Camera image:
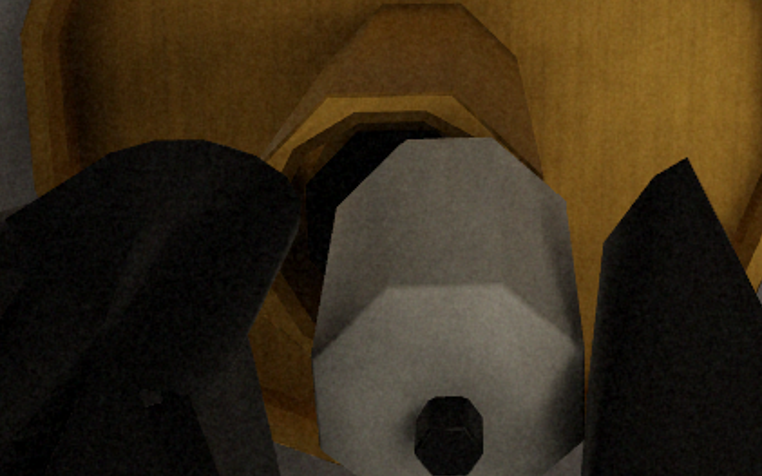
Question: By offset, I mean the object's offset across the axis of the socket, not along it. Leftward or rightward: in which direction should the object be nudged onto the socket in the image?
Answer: Leftward
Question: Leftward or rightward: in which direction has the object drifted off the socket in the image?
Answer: Rightward
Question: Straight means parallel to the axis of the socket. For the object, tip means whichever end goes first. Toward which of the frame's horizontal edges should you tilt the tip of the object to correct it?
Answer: Toward the bottom edge
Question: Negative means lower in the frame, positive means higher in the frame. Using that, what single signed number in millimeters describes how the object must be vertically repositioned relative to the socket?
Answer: -3 mm
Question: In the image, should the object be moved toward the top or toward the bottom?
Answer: Bottom
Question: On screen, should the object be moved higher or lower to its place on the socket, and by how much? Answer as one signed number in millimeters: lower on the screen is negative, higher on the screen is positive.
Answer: -3 mm
